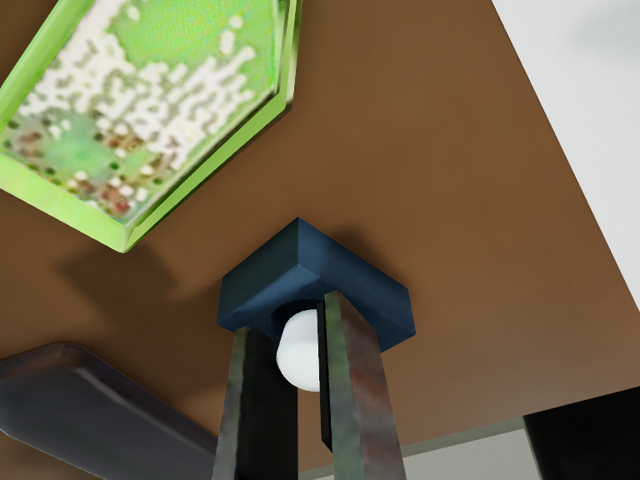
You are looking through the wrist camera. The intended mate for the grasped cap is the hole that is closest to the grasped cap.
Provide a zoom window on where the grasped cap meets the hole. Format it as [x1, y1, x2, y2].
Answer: [220, 260, 400, 440]
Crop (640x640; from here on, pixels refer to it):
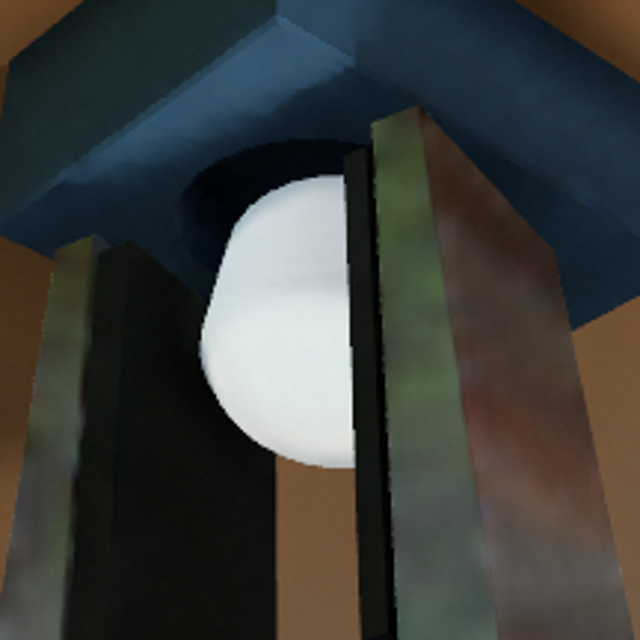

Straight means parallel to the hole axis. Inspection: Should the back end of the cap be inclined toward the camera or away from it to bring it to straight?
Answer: The back end should be inclined 16° away from the camera.

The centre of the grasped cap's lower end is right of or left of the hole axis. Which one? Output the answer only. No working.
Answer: right

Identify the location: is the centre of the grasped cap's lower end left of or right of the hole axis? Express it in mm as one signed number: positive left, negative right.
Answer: -3.5

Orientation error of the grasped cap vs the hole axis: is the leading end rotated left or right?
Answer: right

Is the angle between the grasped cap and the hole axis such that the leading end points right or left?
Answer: right
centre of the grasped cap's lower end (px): (349, 277)
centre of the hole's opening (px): (308, 220)
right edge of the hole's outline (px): (442, 217)
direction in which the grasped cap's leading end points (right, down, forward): [0.13, -0.50, 0.86]
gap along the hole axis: 6.2 mm
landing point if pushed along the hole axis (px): (348, 217)
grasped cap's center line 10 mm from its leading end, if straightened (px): (352, 379)
